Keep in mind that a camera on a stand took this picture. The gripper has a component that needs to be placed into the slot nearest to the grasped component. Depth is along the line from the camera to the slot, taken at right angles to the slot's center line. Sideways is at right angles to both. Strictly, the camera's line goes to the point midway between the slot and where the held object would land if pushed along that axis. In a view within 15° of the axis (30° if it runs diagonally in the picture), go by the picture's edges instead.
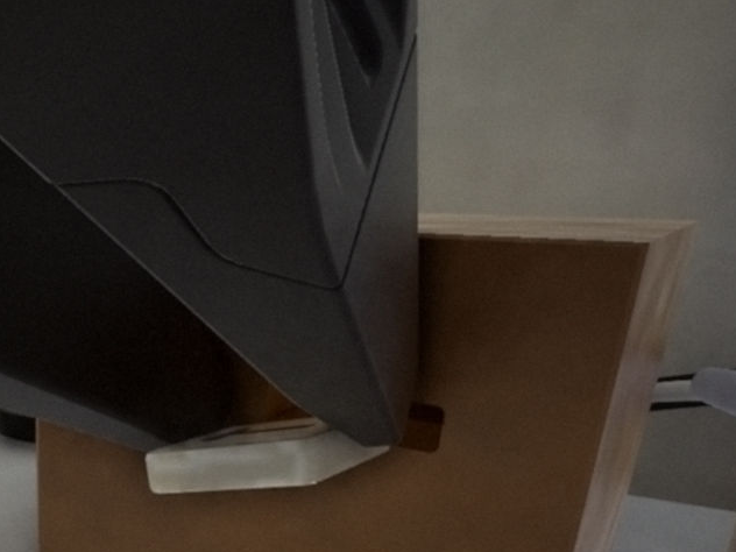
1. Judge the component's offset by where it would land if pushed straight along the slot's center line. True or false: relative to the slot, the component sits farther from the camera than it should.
True
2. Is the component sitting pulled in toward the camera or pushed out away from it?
Pushed out away from the camera, 5.0 mm.
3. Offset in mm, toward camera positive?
-5.0 mm
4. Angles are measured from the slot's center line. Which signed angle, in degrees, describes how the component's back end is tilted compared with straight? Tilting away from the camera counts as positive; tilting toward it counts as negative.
-2°
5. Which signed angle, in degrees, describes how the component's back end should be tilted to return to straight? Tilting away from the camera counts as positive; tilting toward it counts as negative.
+2°
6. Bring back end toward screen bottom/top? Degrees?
Toward screen bottom, 4°
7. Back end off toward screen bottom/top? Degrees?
Toward screen top, 4°
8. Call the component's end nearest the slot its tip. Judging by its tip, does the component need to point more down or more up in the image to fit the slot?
up
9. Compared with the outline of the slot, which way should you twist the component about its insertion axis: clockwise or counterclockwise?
Twist it clockwise.
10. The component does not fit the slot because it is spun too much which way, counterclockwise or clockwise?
counterclockwise
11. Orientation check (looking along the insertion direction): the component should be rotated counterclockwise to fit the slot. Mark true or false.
False
